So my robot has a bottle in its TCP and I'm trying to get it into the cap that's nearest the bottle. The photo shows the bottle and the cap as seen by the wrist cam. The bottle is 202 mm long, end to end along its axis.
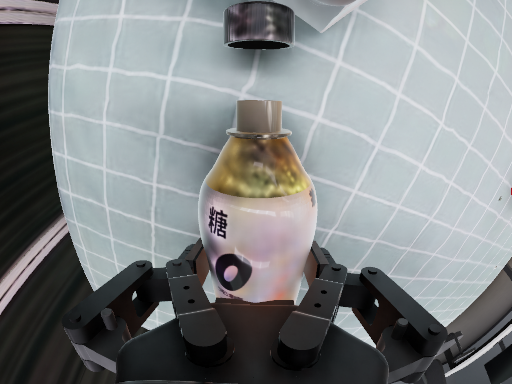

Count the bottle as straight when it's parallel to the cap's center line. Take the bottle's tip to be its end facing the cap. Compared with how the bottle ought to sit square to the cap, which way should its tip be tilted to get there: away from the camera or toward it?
Toward it
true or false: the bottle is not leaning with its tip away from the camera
false
